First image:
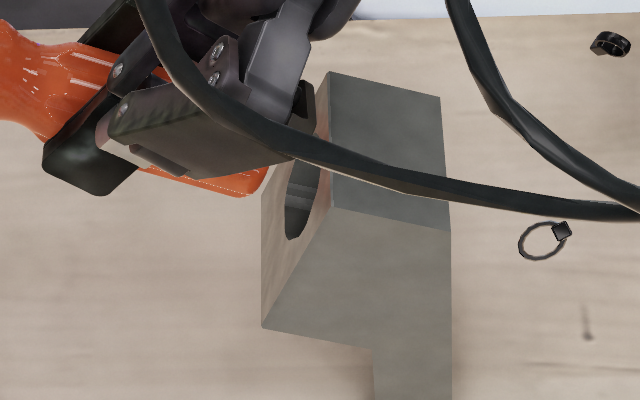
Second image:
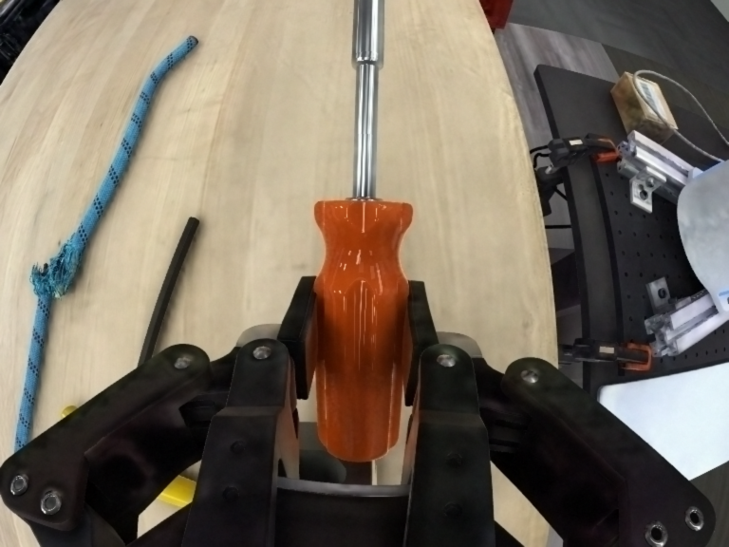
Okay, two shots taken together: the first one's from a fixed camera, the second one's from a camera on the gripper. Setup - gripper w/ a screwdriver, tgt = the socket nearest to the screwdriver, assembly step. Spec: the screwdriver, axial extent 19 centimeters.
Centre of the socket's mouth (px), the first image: (302, 186)
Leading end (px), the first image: (265, 152)
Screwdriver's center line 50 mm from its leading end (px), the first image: (96, 102)
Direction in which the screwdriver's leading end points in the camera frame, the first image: [0.93, 0.27, 0.24]
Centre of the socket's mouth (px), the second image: (303, 473)
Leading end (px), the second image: (358, 442)
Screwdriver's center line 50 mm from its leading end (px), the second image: (361, 315)
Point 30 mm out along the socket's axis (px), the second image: (291, 405)
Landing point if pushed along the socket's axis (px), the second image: (359, 455)
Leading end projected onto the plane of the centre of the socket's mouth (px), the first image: (287, 157)

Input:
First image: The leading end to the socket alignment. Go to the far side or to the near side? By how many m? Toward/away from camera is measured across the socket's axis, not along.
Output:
Near side, 0.0214 m

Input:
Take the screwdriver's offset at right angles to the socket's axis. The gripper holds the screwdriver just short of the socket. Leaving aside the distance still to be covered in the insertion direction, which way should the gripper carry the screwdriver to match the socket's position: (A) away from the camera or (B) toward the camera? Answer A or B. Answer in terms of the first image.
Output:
B

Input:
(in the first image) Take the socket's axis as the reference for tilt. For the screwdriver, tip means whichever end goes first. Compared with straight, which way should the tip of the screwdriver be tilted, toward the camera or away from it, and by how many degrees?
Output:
Away from the camera, 2°

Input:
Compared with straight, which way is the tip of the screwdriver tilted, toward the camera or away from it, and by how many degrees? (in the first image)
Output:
Toward the camera, 2°

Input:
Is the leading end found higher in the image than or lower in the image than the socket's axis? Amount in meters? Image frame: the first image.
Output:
Higher, 0.0070 m

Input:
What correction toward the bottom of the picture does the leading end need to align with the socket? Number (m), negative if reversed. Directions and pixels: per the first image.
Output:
0.0070
